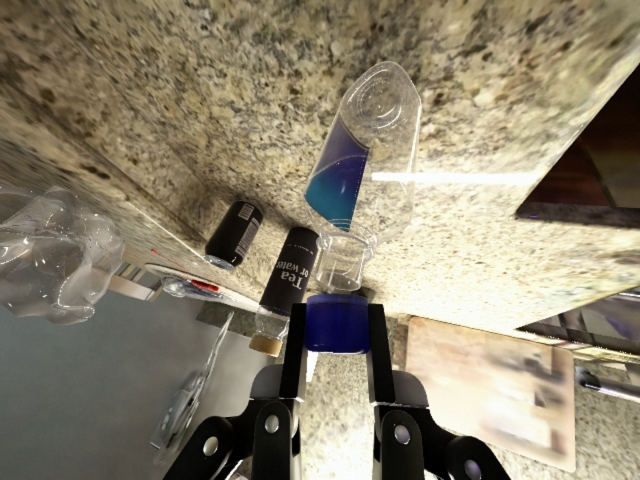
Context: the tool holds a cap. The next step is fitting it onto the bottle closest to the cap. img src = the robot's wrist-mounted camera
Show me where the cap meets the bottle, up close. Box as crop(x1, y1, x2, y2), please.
crop(310, 250, 430, 370)
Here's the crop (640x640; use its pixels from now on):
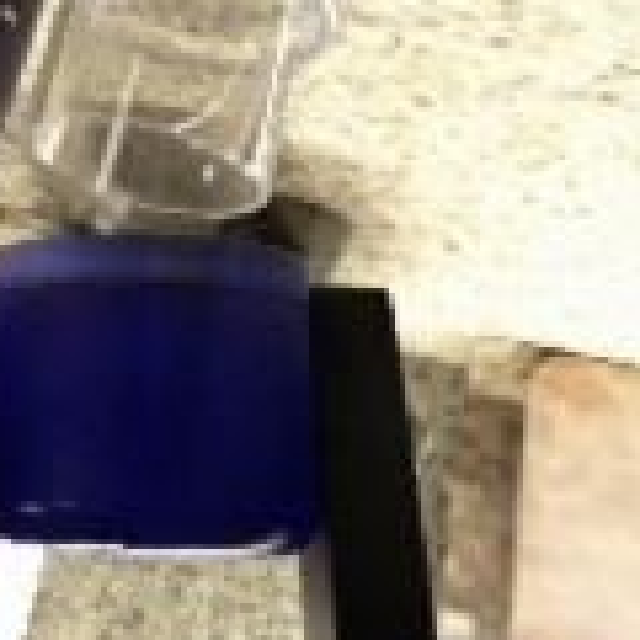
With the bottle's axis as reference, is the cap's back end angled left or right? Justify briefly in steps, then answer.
Leading end at (145, 267)
20 mm back along its center line: (145, 504)
If it were straight, that would be at (91, 494)
The difference has a component of 54.6 px right
At about 11.83 px/mm, that's 54.6 / 11.83 = 4.6 mm
Its back end leans asin(4.6 / 20) = 13° that way, so its leading end points left
=> Right
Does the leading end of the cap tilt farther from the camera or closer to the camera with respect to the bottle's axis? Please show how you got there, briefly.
If it were straight, the cap would be seen about 76° from end-on
It's seen about 79° from end-on
Its back end leans 79 - 76 = 3° farther from the camera, so its leading end points closer to the camera
=> Closer
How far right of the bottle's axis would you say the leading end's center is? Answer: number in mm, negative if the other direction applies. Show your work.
Leading end at (145, 267), bottle at (141, 166)
Gap along the axis ≈ 9.5 mm
Pushed straight on, it lands at (167, 173)
Its miss has a component of 27.1 px right
Scale that way ≈ 10.25 px/mm
Offset = 27.1 / 10.25 = 2.6 mm
=> 2.6
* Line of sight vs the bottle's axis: 71°
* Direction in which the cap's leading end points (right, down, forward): [0.04, -0.89, 0.45]
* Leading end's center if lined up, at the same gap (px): (118, 259)
